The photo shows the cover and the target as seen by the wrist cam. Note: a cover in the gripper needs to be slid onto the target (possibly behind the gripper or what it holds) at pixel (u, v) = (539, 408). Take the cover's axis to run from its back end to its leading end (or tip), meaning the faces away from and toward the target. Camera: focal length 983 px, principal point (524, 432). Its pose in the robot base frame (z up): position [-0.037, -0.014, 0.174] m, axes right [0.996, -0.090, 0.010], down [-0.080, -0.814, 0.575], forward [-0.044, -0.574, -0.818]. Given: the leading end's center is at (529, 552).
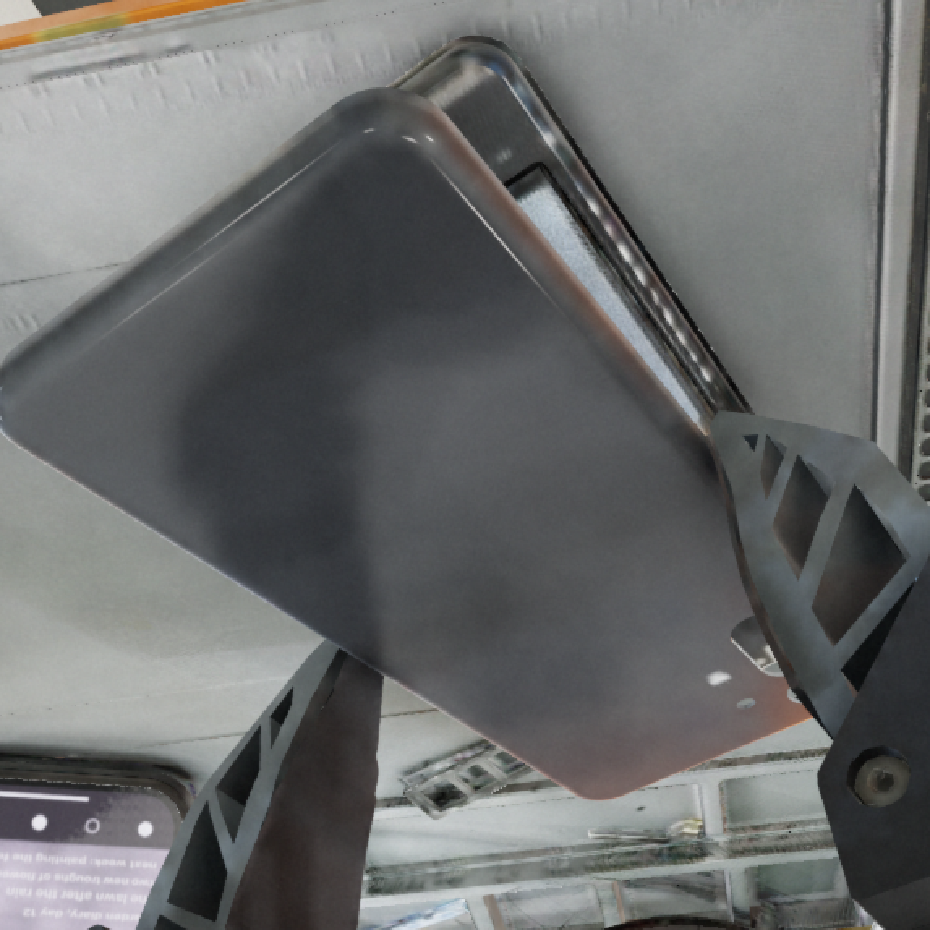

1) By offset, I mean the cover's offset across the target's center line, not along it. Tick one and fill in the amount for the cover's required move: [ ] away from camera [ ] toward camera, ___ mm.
Toward camera, 7 mm

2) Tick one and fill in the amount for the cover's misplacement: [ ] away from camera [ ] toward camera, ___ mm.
Away from camera, 7 mm

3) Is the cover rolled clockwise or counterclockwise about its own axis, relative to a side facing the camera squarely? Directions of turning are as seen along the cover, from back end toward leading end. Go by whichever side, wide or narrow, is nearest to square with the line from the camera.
counterclockwise

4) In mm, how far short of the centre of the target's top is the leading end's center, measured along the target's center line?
34 mm

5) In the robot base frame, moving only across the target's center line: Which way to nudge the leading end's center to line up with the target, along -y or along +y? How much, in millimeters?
7 mm +y

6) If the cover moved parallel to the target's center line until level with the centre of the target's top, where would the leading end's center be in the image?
(527, 439)

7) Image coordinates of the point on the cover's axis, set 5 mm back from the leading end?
(532, 574)

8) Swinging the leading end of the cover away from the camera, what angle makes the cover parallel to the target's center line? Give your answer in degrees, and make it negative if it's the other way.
+9

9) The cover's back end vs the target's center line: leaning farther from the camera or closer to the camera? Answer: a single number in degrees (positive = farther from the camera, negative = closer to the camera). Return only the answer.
+9

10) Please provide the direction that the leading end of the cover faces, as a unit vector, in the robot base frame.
[-0.09, 0.15, -0.98]

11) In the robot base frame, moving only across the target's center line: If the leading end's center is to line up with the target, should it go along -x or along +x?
+x

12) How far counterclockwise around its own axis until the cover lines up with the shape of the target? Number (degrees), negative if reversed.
-1

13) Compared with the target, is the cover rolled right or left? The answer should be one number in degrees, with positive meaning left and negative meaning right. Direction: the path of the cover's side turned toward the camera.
+1

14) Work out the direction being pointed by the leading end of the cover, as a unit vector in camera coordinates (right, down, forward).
[-0.11, -0.69, 0.72]

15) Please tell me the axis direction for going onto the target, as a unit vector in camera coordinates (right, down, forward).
[-0.01, -0.58, 0.82]

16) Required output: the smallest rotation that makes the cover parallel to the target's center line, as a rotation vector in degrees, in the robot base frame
[-9, -5, 0]

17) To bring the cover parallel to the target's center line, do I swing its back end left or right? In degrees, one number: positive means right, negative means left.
-5

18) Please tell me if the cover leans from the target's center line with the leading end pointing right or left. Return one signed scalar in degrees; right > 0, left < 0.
-5
